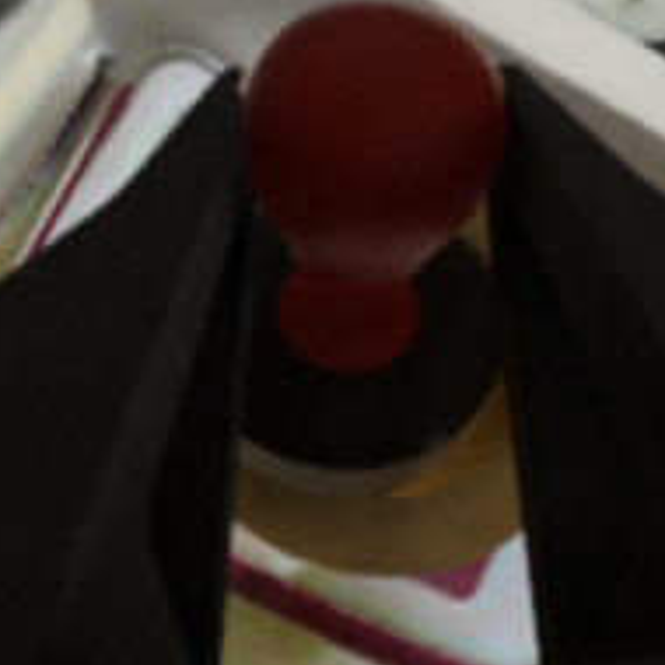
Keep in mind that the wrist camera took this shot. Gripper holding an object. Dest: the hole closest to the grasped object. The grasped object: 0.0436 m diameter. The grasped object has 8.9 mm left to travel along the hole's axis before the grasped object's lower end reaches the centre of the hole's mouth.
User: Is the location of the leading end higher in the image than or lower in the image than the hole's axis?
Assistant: Lower

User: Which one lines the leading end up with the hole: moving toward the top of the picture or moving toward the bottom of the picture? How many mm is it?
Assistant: 2.5 mm up

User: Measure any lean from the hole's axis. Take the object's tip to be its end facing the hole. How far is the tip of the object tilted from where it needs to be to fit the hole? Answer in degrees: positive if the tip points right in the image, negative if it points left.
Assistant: +9.2°

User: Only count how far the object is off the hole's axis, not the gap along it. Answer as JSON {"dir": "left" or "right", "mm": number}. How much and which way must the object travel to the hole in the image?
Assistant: {"dir": "right", "mm": 10.2}

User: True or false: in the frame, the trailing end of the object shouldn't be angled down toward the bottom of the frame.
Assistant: False

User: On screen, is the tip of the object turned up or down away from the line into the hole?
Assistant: down
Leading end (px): (341, 357)
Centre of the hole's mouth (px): (393, 352)
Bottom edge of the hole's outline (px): (396, 497)
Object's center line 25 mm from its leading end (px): (351, 282)
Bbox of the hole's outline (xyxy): [243, 213, 535, 496]
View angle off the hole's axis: 17.6°
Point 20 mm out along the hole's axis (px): (431, 330)
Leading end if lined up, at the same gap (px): (409, 343)
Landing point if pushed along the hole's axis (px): (329, 366)
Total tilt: 17.2°
